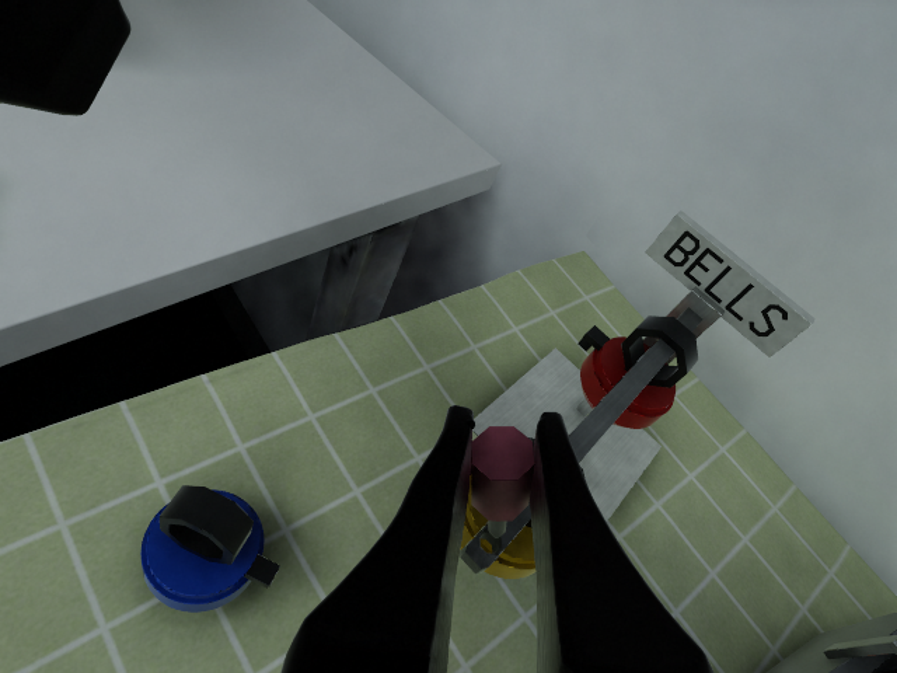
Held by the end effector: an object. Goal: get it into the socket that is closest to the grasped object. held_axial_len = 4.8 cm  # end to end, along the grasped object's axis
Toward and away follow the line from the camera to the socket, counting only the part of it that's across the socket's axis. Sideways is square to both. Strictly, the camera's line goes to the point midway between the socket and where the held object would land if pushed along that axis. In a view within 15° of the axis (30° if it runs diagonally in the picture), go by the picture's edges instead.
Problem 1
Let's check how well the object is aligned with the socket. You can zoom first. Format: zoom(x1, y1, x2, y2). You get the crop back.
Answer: zoom(460, 450, 610, 600)
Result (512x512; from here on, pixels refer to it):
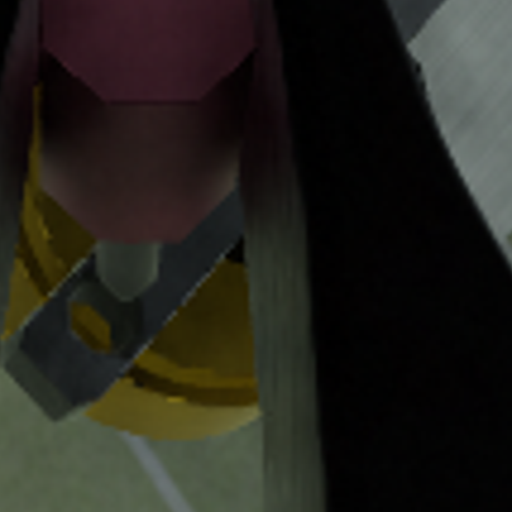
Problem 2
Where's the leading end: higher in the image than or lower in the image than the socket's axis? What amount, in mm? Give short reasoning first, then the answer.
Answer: Leading end at [125, 290], socket at [105, 314]
Gap along the axis ≈ 4.6 mm
Pushed straight in, it lands at [104, 307]
Its miss has a component of 5.3 px toward the top of the picture
Scale that way ≈ 11.69 px/mm
Offset = 5.3 / 11.69 = 0.5 mm
So: Higher, 0.5 mm
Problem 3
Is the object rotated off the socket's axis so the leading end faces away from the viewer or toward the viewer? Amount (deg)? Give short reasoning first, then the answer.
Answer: Leading end at [125, 290]
30 mm back along its center line: [137, 128]
If it were straight, that would be at [278, 156]
The difference has a component of 74.3 px toward the viewer
At about 10.63 px/mm, that's 74.3 / 10.63 = 7.0 mm
Its rear end leans asin(7.0 / 30) = 13° that way, so its leading end points away from the viewer
So: Away, 13°
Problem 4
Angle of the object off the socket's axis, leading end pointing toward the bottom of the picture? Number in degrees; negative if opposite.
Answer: 16
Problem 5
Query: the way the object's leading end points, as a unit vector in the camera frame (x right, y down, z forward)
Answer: [0.03, 0.66, 0.75]
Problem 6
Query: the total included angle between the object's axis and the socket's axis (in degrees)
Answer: 21°
